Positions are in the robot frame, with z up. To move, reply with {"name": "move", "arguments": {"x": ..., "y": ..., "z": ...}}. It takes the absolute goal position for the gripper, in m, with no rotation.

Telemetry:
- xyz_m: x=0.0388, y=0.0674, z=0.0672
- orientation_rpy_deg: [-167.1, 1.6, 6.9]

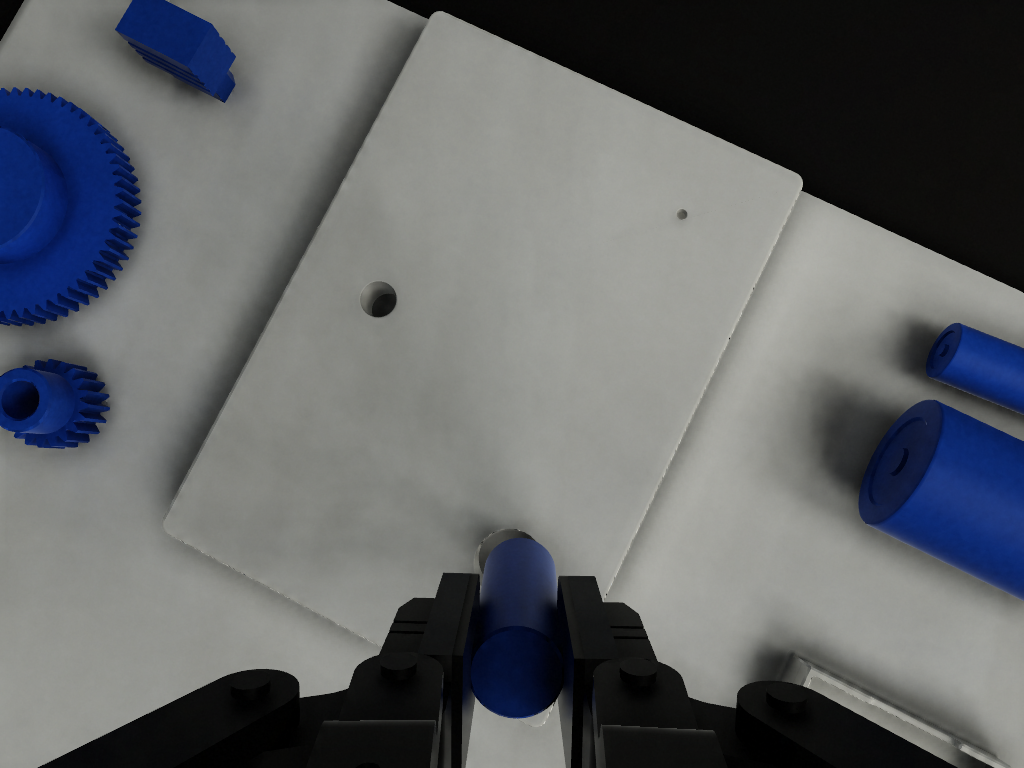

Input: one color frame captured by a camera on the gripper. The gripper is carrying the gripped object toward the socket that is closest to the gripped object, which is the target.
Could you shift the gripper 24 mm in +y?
{"name": "move", "arguments": {"x": 0.0388, "y": 0.0914, "z": 0.0672}}

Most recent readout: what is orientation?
[-167.1, 1.6, 6.9]
